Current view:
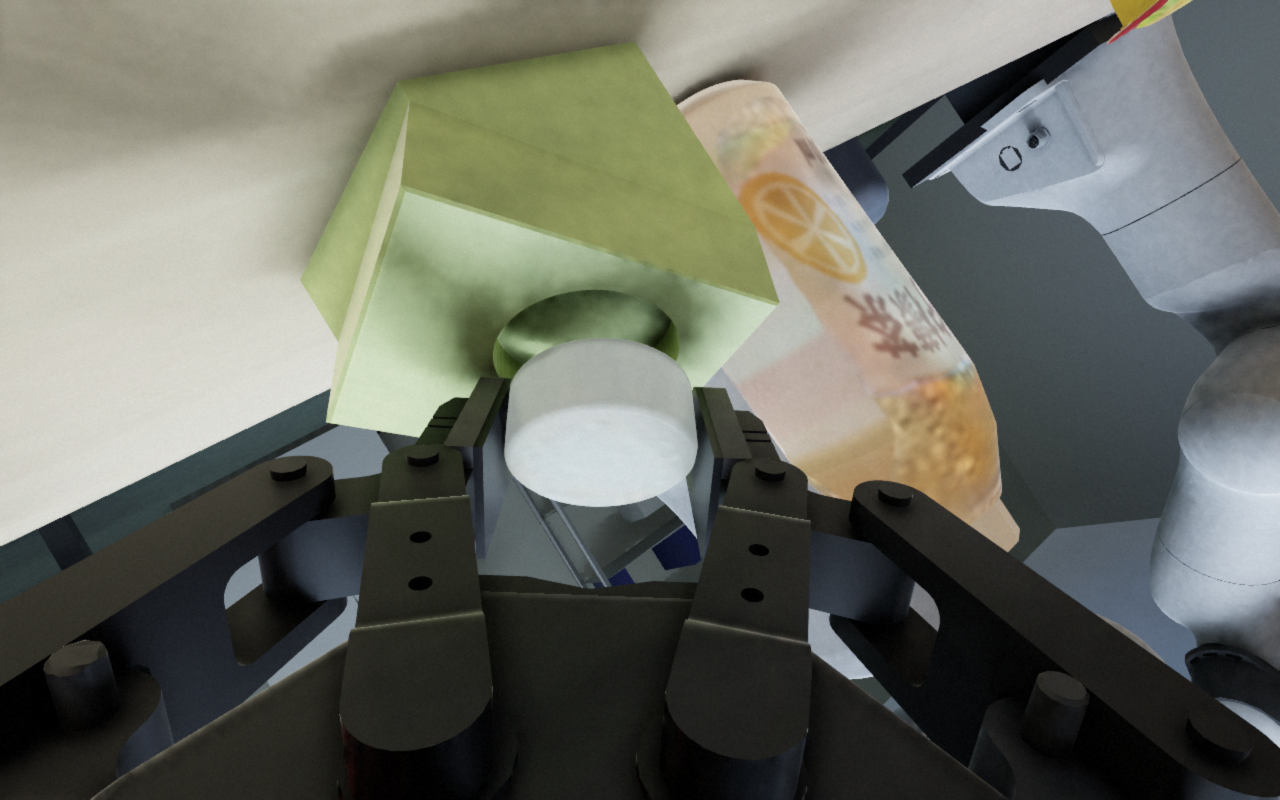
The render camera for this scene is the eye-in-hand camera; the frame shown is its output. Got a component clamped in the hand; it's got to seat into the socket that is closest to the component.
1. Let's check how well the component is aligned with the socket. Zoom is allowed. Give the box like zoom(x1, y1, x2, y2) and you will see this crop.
zoom(400, 160, 730, 490)
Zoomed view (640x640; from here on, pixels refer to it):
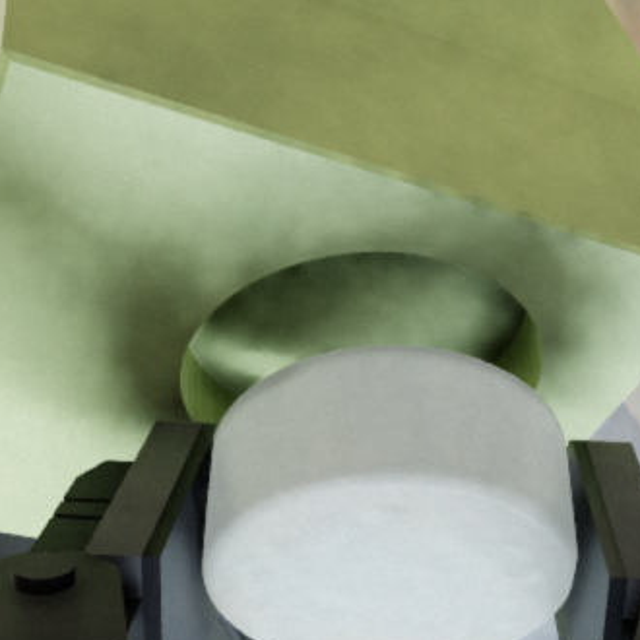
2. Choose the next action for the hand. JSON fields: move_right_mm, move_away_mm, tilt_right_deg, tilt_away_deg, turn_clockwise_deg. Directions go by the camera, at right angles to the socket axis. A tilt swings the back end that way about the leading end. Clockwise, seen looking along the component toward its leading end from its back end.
{"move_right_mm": -1.9, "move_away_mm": -3.8, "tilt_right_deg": 5, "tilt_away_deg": 1, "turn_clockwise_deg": 0}
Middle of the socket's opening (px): (363,380)
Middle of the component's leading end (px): (389,457)
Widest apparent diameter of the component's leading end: 353 px
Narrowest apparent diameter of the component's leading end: 212 px
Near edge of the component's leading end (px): (377,340)
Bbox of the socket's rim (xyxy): [180, 251, 541, 485]
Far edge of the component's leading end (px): (399,553)
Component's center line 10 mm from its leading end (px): (390,533)
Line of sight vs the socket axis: 50.6°
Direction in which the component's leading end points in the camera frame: [-0.04, -0.80, 0.59]
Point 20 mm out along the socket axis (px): (379,529)
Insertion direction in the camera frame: [-0.12, -0.80, 0.58]
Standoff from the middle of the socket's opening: 8.3 mm
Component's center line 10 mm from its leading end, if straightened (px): (398,533)
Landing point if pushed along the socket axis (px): (382,399)
